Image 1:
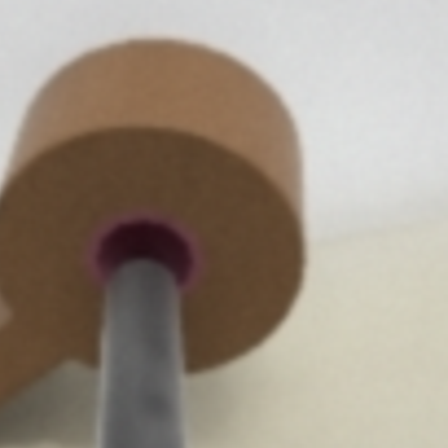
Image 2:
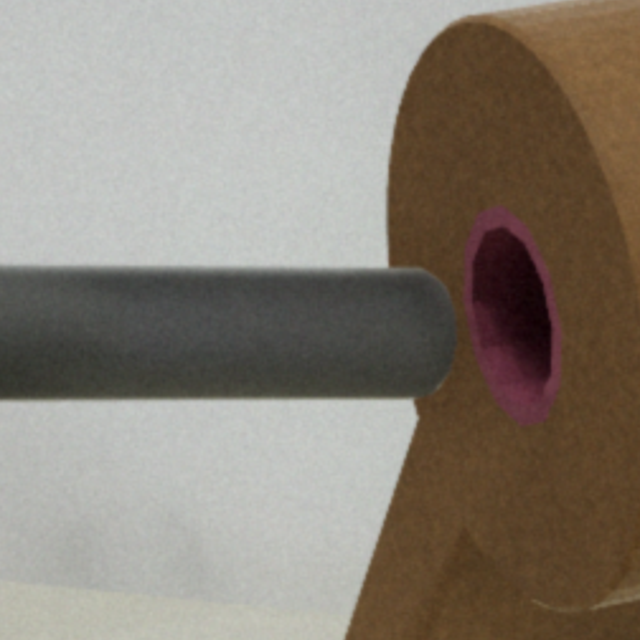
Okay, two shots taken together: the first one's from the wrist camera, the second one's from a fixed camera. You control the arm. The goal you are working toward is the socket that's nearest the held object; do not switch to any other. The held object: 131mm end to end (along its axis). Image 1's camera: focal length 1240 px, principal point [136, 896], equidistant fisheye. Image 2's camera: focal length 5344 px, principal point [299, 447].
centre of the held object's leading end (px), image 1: [141, 286]
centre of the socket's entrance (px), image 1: [144, 260]
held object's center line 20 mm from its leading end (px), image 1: [142, 342]
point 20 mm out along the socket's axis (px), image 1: [134, 331]
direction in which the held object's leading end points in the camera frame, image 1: [0.00, -0.79, 0.61]
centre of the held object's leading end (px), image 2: [432, 333]
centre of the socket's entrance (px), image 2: [511, 316]
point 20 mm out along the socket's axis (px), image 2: [295, 356]
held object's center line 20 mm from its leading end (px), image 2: [221, 333]
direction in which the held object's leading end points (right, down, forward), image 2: [0.88, -0.01, 0.47]
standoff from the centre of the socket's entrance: 7.4 mm
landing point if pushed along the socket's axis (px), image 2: [512, 318]
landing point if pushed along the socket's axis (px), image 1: [145, 261]
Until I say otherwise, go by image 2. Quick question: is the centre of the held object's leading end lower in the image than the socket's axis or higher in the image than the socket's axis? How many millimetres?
lower, 0.2 mm
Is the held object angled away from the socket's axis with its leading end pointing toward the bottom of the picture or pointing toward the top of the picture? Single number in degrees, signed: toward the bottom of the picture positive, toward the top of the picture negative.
9
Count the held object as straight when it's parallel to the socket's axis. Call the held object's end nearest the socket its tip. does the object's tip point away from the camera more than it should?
yes
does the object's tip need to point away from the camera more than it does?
no
